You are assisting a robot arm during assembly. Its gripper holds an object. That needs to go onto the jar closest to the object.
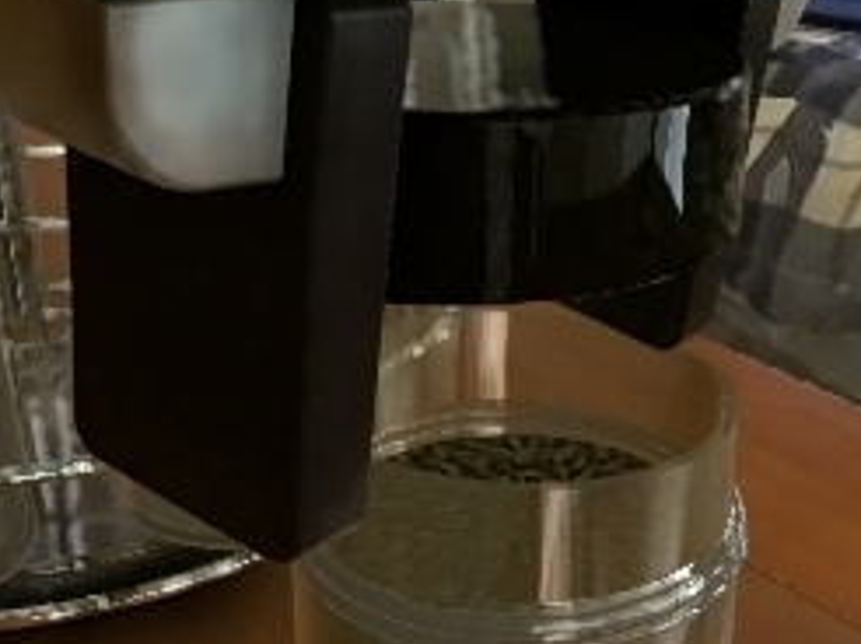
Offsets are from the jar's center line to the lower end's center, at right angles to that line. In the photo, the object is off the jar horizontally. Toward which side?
The left side

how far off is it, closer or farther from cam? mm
closer, 5.9 mm

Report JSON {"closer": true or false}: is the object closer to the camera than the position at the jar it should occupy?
{"closer": true}
